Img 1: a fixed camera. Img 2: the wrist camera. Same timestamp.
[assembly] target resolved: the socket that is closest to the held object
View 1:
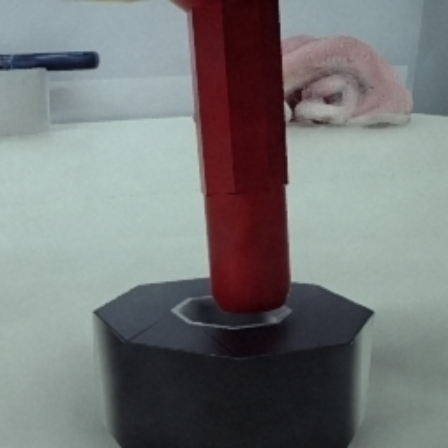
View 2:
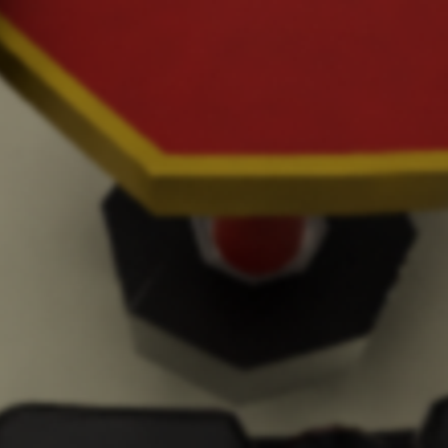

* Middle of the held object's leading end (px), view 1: (252, 307)
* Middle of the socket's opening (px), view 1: (230, 310)
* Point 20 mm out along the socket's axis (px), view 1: (234, 191)
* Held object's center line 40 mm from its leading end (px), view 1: (234, 50)
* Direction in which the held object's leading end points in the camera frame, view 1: [0.12, 0.96, 0.27]
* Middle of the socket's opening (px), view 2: (259, 221)
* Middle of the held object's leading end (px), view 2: (256, 244)
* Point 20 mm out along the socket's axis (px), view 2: (267, 155)
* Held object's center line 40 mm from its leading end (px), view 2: (277, 57)
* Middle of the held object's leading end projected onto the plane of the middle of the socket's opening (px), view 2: (256, 249)
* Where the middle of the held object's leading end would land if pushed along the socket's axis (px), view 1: (251, 316)
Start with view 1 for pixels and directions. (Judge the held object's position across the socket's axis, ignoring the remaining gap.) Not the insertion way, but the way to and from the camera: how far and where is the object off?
3.0 mm too close to the camera
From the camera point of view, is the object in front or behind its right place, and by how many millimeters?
In front, 3.0 mm
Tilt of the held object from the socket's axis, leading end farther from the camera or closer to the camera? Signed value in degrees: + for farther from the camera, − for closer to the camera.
-5
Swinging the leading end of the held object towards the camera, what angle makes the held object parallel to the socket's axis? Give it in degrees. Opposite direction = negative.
-5
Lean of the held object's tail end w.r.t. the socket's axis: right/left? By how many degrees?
Left, 6°
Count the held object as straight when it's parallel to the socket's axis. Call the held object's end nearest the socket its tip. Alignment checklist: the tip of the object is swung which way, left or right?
right
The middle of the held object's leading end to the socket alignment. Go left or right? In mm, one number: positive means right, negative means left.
-3.5
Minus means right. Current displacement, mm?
-3.5 mm
